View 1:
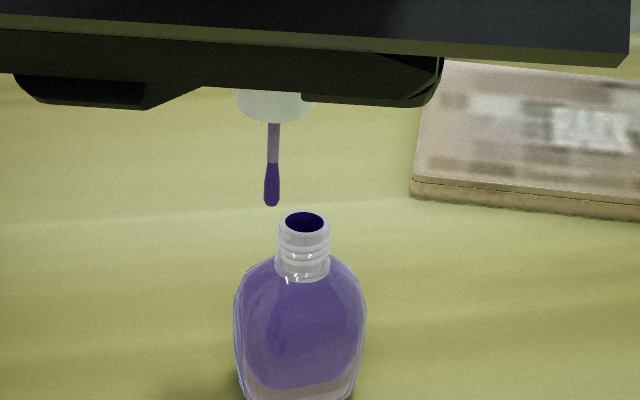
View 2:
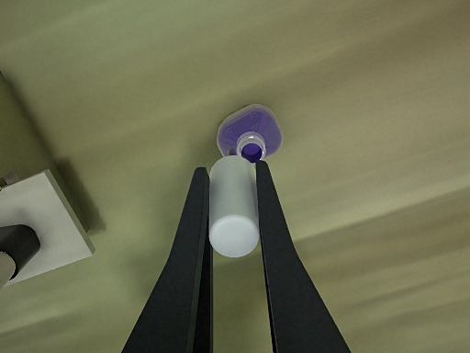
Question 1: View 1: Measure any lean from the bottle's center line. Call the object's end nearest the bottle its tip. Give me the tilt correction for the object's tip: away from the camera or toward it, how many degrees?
Toward the camera, 4.7°
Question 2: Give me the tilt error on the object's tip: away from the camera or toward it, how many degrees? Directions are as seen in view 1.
Away from the camera, 4.7°
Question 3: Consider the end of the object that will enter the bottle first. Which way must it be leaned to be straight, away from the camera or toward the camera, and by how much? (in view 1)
Toward the camera, 4.7°
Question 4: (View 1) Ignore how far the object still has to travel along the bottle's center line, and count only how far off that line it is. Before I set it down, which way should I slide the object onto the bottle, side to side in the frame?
Right
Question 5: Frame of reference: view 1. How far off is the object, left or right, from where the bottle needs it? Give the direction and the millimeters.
8.1 mm left
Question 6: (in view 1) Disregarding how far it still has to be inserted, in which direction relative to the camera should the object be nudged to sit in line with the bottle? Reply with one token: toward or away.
toward
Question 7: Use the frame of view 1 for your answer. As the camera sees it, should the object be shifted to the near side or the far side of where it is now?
the near side
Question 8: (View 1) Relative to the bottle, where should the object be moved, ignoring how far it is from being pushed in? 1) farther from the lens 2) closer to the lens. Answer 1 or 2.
2
